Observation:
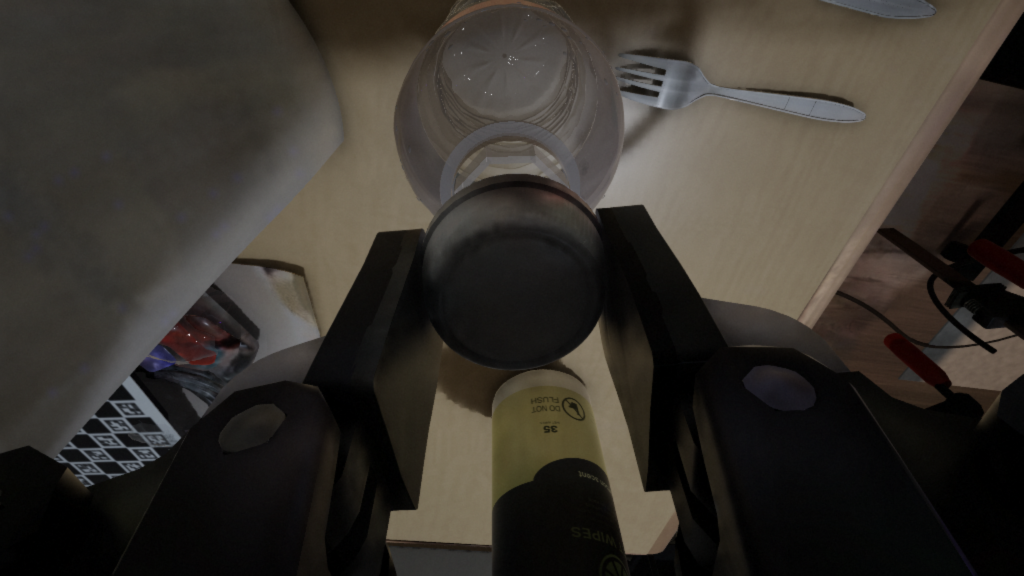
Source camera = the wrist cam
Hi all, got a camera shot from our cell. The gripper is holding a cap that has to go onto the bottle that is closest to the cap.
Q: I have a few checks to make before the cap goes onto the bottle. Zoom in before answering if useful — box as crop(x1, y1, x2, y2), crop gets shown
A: crop(360, 110, 670, 420)
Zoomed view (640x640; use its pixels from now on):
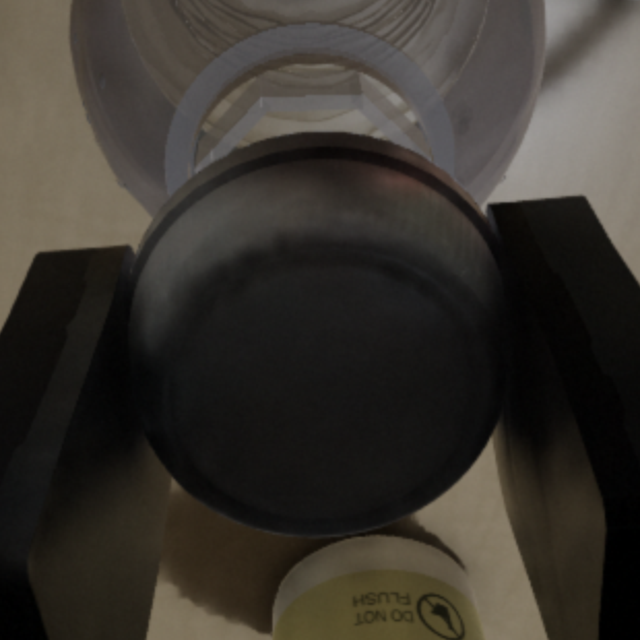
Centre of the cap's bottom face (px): (317, 318)
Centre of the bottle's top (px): (314, 209)
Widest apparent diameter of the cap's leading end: 383 px
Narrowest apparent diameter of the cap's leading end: 336 px
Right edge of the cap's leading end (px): (510, 305)
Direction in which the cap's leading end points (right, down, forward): [-0.04, -0.54, 0.84]
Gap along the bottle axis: 24 mm
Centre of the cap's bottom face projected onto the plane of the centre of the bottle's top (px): (309, 187)
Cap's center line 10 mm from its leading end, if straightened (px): (321, 394)
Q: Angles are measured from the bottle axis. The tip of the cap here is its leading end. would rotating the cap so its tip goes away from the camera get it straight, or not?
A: no
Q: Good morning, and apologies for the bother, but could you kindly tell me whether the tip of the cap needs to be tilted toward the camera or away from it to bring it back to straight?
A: Toward
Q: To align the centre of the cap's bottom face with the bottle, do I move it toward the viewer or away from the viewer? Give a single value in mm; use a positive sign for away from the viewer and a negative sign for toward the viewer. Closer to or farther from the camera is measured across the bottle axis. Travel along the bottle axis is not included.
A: 2
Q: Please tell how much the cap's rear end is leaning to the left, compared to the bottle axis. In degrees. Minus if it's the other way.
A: -1
